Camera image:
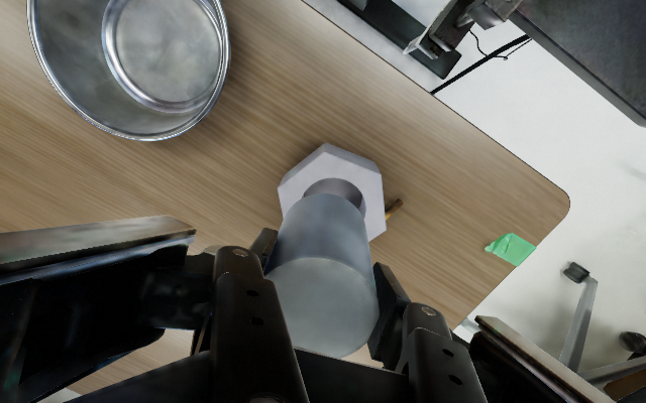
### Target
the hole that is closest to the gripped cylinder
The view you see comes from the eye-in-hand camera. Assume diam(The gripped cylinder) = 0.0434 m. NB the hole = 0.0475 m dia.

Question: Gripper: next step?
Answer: Shift the gripped cylinder 4.8 mm right and 11.7 mm farther from the camera. Then push it straight in.
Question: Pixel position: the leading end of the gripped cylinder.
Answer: (323, 232)
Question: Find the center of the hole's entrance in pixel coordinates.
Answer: (332, 209)
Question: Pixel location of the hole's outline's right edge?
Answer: (366, 211)
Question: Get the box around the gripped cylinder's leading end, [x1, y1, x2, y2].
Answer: [282, 193, 366, 269]
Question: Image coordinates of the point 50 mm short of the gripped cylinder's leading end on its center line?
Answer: (317, 292)
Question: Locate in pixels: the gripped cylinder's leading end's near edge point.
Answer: (325, 193)
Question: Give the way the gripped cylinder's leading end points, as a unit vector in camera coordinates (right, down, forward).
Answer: [0.05, -0.35, 0.93]
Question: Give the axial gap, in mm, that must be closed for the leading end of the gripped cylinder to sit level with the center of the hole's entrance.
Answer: 64.8 mm
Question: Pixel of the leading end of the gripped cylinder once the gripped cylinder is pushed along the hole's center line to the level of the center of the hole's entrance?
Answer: (326, 194)
